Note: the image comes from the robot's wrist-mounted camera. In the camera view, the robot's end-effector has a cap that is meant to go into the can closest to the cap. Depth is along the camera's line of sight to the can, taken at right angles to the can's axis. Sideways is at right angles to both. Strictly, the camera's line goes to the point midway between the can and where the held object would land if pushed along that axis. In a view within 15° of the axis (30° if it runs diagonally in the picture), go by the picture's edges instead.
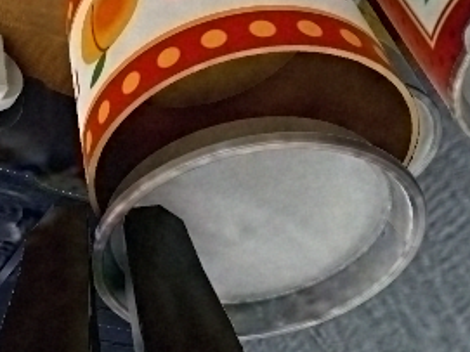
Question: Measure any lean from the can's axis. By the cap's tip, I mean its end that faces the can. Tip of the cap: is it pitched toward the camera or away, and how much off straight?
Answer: Away, 2°
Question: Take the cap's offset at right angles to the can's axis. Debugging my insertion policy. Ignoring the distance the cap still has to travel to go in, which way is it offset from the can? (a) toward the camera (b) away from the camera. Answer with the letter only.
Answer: b
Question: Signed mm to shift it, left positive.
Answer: -4 mm
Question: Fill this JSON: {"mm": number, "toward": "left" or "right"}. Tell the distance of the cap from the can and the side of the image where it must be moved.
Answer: {"mm": 4, "toward": "right"}
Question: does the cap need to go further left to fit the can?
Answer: no
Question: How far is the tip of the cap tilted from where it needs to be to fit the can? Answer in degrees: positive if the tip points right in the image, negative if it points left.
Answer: +2°
